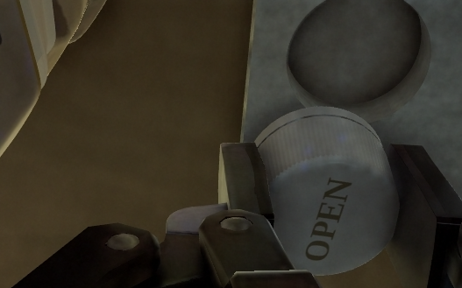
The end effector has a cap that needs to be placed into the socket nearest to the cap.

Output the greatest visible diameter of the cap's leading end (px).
141 px
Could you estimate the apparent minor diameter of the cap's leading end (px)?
116 px
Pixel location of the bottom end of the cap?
(313, 168)
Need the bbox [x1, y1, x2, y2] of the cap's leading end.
[244, 106, 383, 224]
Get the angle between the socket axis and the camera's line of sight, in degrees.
20°
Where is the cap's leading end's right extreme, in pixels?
(383, 151)
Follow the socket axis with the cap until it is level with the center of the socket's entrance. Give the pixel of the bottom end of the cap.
(310, 142)
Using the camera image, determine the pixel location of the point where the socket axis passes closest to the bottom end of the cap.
(364, 81)
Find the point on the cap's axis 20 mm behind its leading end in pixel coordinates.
(327, 217)
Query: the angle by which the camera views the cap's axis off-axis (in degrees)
31°
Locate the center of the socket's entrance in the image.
(357, 60)
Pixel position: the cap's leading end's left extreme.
(246, 184)
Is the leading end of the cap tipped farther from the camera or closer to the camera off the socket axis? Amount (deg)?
closer, 5°
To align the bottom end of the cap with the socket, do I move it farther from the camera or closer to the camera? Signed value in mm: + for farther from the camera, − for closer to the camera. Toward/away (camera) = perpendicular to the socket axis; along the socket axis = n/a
-17.8
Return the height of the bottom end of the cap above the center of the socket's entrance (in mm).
13.7 mm
